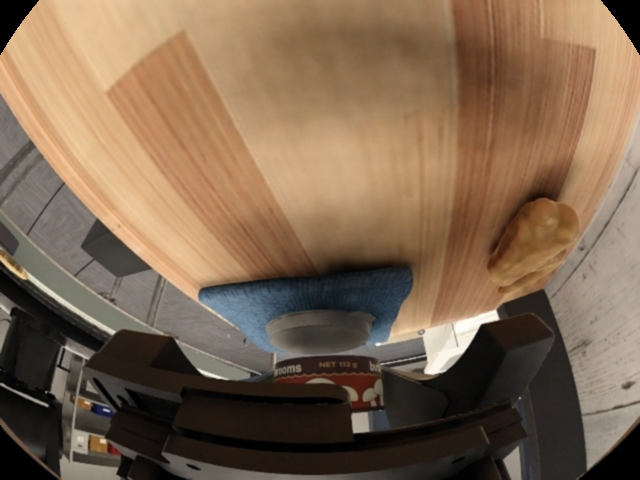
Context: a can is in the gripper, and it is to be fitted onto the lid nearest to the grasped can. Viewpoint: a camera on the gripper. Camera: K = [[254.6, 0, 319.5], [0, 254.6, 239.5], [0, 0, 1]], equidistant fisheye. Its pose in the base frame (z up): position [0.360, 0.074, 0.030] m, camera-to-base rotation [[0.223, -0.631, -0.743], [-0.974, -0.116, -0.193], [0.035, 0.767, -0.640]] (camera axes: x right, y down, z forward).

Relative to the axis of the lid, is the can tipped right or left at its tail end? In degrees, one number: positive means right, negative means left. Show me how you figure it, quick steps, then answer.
Leading end at (327, 367)
10 mm back along its center line: (328, 382)
If it were straight, that would be at (328, 382)
The difference has a component of 0.2 px left
At about 1.65 px/mm, that's 0.2 / 1.65 = 0.1 mm
Its tail end leans asin(0.1 / 10) = 1° that way, so its leading end points right
Answer: -1
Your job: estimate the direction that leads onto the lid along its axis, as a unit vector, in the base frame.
[0.00, 0.00, -1.00]
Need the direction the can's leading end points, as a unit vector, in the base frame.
[0.01, -0.01, -1.00]
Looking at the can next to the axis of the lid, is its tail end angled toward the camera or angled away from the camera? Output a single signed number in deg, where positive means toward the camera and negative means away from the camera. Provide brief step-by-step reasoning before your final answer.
If it were straight, the can would be seen about 79° from end-on
It's seen about 79° from end-on
Its tail end leans 79 - 79 = 0°
Answer: 0
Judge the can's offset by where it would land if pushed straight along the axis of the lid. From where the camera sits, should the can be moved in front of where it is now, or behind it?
in front
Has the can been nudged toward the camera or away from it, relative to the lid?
Away from it
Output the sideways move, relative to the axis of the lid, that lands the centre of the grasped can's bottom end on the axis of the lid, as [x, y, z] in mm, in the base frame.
[6.0, 6.1, 0.0]
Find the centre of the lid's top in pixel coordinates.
(319, 343)
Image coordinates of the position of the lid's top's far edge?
(320, 355)
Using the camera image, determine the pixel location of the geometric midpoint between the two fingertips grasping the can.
(325, 375)
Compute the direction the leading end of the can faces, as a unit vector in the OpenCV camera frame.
[-0.02, -0.77, 0.64]
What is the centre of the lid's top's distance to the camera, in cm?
16.1 cm
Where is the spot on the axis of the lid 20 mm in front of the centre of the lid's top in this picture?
(320, 374)
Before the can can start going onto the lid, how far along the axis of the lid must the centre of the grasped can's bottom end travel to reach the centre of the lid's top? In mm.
14.3 mm
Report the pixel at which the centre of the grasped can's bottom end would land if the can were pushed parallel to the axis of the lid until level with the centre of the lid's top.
(326, 346)
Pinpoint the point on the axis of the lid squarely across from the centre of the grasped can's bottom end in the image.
(320, 365)
